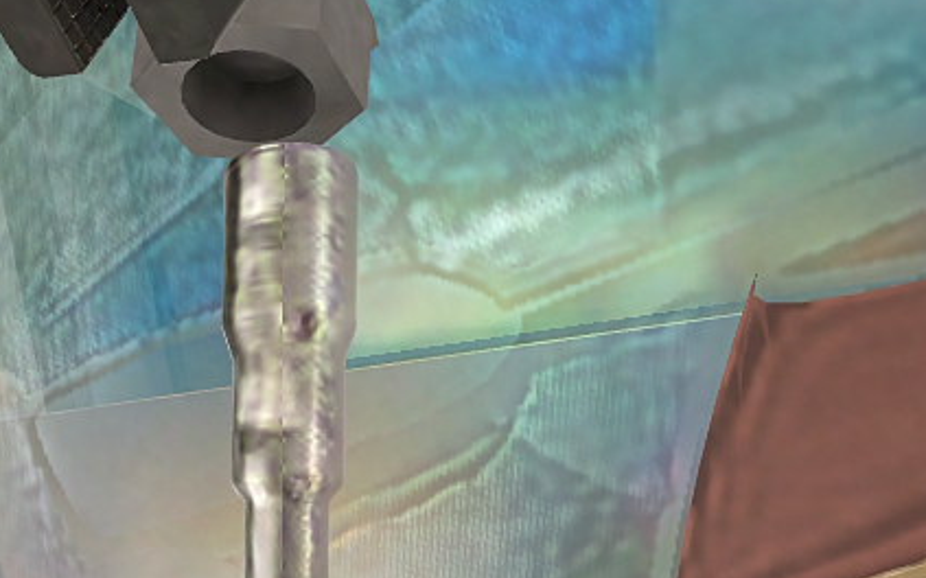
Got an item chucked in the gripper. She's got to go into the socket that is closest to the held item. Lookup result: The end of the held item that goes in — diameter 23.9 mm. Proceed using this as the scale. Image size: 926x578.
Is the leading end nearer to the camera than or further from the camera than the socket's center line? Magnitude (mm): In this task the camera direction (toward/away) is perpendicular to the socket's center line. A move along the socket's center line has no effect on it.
Nearer, 2.3 mm
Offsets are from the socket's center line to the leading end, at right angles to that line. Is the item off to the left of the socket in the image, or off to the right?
It's off to the right.
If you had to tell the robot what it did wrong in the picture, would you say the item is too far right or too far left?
I'd say it's too far right.
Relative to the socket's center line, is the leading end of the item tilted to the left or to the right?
Left
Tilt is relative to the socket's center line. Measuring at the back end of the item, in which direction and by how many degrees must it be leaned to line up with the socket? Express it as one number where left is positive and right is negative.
+4°
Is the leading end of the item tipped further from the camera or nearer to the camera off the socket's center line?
Nearer
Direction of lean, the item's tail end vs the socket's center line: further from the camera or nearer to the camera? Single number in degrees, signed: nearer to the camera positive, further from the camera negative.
-8
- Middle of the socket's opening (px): x=248, y=99
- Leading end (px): x=290, y=172
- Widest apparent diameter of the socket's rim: 137 px
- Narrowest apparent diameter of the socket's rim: 91 px
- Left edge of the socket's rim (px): x=179, y=92
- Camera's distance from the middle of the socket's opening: 19.0 cm
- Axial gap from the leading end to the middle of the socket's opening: 15.6 mm
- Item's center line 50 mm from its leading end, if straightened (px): x=268, y=438
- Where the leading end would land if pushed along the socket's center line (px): x=297, y=95
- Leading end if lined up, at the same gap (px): x=241, y=175
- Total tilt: 9 degrees
